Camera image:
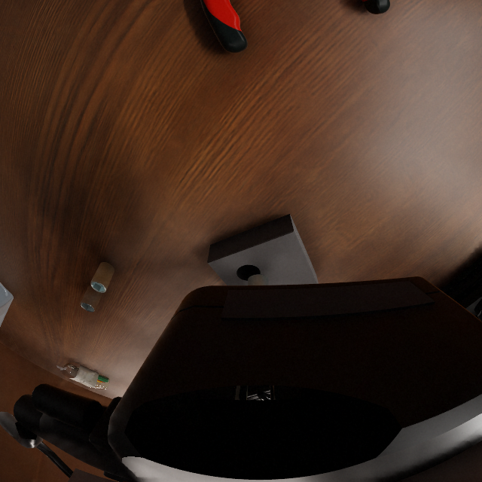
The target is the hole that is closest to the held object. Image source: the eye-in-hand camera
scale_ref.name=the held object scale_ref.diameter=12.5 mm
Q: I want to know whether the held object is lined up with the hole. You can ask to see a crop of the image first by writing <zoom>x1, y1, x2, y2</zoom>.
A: <zoom>220, 230, 320, 330</zoom>
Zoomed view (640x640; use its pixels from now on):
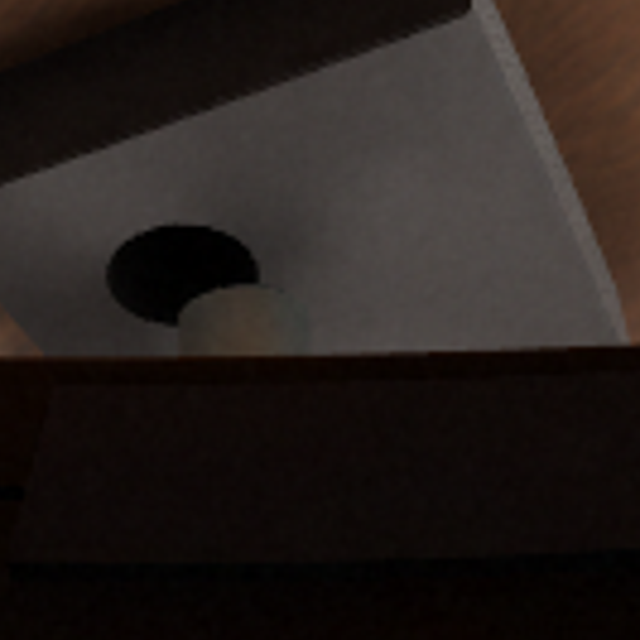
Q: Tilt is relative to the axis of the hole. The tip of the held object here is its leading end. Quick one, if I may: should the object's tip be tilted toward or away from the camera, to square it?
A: Away
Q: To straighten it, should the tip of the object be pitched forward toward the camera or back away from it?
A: The tip should be pitched back away from the camera.
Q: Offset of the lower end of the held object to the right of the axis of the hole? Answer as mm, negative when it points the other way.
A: 5.9
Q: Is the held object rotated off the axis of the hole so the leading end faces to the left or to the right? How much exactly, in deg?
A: 0°
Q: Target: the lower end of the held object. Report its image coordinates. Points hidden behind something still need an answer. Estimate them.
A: (244, 314)
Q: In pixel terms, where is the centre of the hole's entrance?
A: (182, 277)
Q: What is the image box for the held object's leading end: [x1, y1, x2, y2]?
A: [179, 281, 310, 346]
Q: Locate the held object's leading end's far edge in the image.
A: (244, 346)
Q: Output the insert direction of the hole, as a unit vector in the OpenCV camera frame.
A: [0.02, -0.65, 0.76]
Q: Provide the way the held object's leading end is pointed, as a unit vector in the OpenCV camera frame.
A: [0.02, -0.78, 0.63]
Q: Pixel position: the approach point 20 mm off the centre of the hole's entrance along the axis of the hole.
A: (181, 444)
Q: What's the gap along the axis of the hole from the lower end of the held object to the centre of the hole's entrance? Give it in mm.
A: 5.0 mm
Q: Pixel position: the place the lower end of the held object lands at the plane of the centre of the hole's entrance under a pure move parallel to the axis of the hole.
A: (243, 275)
